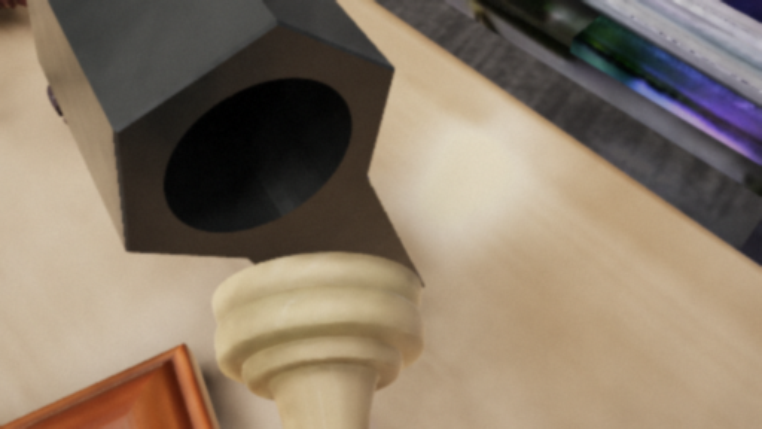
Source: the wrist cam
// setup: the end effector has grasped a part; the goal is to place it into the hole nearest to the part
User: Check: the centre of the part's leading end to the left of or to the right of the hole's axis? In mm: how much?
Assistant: 3.8 mm left
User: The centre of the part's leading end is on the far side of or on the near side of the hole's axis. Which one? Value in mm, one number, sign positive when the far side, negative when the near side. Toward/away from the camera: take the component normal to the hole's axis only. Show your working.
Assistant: Leading end at (318, 296), hole at (263, 161)
Gap along the axis ≈ 24.2 mm
Pushed straight in, it lands at (245, 179)
Its miss has a component of 5.9 px to the far side
Scale that way ≈ 4.03 px/mm
Offset = 5.9 / 4.03 = 1.5 mm
Answer: +1.5
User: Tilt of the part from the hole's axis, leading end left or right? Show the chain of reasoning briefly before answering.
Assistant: Leading end at (318, 296)
10 mm back along its center line: (323, 366)
If it were straight, that would be at (354, 354)
The difference has a component of 32.9 px left
At about 7.67 px/mm, that's 32.9 / 7.67 = 4.3 mm
Its rear end leans asin(4.3 / 10) = 25° that way, so its leading end points right
Answer: right
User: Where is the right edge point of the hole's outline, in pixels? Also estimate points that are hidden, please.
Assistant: (349, 108)
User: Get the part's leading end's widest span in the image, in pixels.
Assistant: 208
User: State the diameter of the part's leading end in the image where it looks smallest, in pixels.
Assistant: 84
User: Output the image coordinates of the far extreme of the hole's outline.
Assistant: (293, 210)
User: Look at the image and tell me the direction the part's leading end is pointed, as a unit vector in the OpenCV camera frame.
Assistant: [-0.11, -0.86, 0.49]
